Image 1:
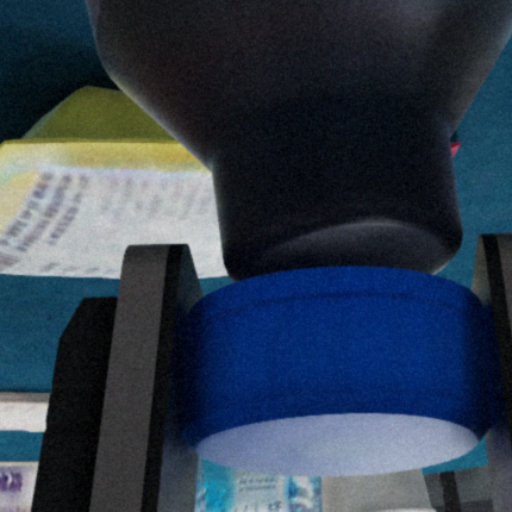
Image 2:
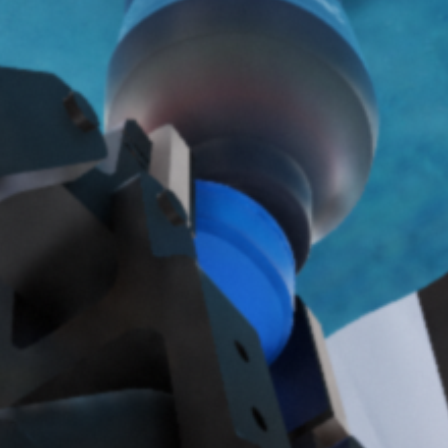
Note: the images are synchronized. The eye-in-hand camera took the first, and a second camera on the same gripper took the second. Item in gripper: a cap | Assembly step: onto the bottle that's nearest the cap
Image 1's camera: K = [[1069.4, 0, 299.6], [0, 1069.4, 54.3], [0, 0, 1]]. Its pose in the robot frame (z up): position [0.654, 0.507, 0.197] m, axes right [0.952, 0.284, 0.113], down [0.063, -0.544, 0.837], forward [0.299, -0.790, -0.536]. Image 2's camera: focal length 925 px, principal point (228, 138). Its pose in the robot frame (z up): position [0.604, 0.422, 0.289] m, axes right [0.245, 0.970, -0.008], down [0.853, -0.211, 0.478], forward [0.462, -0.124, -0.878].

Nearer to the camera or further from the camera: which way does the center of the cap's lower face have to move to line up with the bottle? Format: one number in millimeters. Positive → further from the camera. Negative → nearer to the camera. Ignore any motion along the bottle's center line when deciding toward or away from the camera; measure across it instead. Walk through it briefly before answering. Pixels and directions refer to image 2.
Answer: Image 2: leading end at (200, 265), bottle at (235, 245)
Image 1: leading end at (334, 316), bottle at (346, 266)
Let g be the gap along the axis, d the offset away from image 2's camera, and s the offset to the right in image 2
s ≈ -6.1 mm
In image 2 it looks 3.5 mm out along the axis: 0.58 g + 0.82 d + 0.03 s = 3.5
In image 1 it looks 5.6 mm out along the axis: 0.93 g + 0.22 d - 0.28 s = 5.6
Solving: g = 3.7 mm, d = 1.8 mm
So: -1.8
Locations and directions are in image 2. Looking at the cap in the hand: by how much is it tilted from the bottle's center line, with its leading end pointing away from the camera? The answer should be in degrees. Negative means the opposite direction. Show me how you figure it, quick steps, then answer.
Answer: Leading end at (200, 265)
10 mm back along its center line: (195, 297)
If it were straight, that would be at (198, 301)
The difference has a component of 3.9 px nearer to the camera
At about 4.77 px/mm, that's 3.9 / 4.77 = 0.8 mm
Its rear end leans asin(0.8 / 10) = 5° that way, so its leading end points further from the camera
So: +5
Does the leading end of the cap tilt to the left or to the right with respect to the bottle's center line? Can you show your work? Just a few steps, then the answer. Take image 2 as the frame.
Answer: Leading end at (200, 265)
10 mm back along its center line: (195, 297)
If it were straight, that would be at (198, 301)
The difference has a component of 2.6 px to the left
At about 6.0 px/mm, that's 2.6 / 6.0 = 0.4 mm
Its rear end leans asin(0.4 / 10) = 2° that way, so its leading end points to the right
So: right
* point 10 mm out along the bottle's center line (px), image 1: (358, 352)
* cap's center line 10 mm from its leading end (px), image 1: (338, 403)
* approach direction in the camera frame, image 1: [-0.11, -0.84, 0.54]
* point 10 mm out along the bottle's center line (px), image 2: (234, 279)
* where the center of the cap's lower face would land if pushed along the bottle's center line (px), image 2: (201, 252)
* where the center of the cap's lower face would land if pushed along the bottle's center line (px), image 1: (330, 286)
